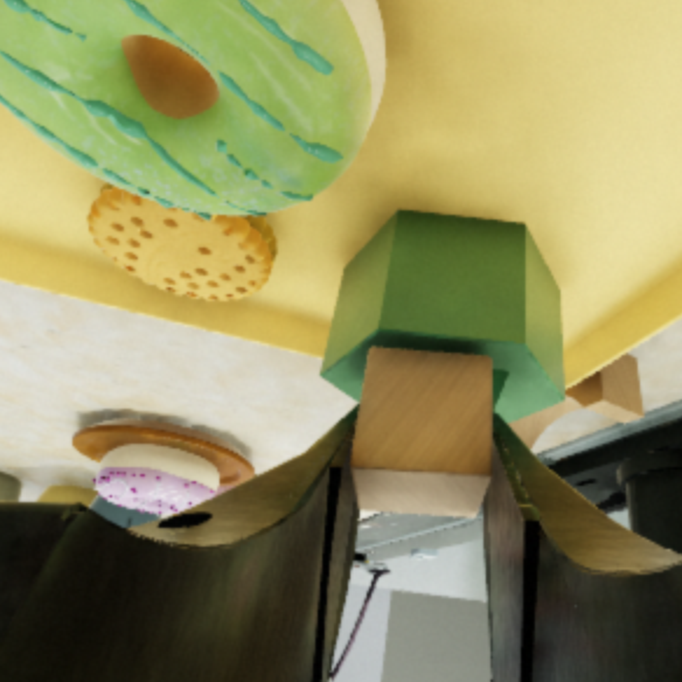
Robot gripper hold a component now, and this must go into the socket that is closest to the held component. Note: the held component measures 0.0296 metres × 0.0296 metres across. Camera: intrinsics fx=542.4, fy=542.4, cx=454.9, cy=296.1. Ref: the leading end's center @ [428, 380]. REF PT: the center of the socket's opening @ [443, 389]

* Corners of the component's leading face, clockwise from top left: [368, 344], [492, 354], [478, 410], [373, 402]
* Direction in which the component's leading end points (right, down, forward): [0.04, -0.78, 0.62]
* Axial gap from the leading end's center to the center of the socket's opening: 3 mm
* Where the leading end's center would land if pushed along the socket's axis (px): [429, 370]
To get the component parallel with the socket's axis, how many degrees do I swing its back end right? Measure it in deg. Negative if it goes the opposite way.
-1
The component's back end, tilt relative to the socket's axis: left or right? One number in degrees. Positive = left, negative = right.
-1
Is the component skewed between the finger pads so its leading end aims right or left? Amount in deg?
0°
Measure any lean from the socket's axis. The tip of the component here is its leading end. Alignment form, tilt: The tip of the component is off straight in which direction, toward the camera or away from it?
The tip is off straight by 5° away from the camera.
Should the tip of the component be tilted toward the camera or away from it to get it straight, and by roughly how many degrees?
Toward the camera, 5°
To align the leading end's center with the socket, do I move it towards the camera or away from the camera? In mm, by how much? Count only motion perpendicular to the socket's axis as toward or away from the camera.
11 mm away
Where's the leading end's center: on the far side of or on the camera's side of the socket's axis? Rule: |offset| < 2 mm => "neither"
Camera's side
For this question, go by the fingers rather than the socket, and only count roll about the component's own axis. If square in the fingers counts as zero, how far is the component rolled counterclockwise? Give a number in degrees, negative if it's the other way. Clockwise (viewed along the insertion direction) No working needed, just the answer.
-1
